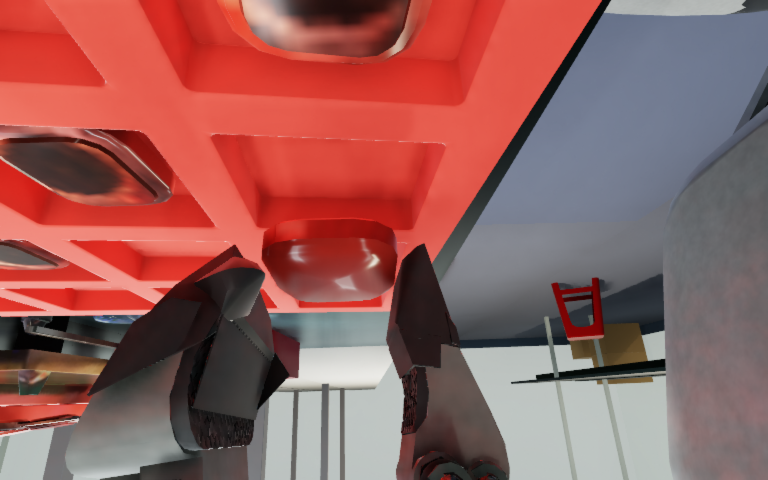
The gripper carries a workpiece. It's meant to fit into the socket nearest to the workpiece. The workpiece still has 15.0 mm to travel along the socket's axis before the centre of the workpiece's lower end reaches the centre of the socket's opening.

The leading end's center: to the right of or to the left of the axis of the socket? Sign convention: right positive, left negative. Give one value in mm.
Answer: 0

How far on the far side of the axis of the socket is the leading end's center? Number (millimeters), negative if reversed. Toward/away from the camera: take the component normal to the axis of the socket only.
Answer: +3

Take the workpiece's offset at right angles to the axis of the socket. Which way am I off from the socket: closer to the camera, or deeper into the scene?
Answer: Deeper into the scene.

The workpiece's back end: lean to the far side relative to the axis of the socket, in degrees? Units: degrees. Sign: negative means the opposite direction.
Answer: -6

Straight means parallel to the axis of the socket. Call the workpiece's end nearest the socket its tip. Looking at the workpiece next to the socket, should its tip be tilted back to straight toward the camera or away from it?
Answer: Its tip should be tilted back toward the camera.

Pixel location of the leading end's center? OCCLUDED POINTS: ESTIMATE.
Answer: [333, 248]

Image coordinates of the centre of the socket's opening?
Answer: [335, 194]

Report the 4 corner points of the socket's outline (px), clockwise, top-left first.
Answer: [208, 135], [451, 141], [412, 230], [256, 230]

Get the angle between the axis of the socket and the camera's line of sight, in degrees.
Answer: 63°

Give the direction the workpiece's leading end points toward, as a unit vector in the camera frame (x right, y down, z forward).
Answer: [-0.04, -0.89, 0.45]

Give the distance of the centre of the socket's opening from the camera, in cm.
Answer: 11.5 cm

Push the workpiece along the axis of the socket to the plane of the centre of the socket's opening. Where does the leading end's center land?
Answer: [334, 198]

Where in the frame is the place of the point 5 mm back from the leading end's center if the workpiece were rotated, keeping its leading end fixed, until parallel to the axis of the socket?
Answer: [333, 266]
